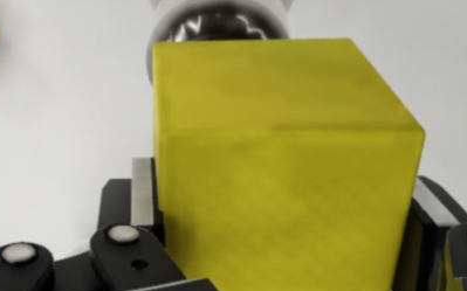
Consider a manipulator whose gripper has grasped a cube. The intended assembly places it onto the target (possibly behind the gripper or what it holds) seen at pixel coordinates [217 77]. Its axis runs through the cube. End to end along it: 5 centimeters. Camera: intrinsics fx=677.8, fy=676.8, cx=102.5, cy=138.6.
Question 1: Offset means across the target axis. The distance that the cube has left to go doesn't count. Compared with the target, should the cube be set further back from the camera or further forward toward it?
Further forward
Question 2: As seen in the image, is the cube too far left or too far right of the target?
Too far right
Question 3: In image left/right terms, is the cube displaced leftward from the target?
No
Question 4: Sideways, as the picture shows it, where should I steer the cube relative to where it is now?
Further left
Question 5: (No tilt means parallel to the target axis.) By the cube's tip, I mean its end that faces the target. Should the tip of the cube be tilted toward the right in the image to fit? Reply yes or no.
yes
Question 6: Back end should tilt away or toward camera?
away
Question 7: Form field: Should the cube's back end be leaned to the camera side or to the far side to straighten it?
The back end should be leaned 7° to the far side.
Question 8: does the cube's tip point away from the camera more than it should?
yes
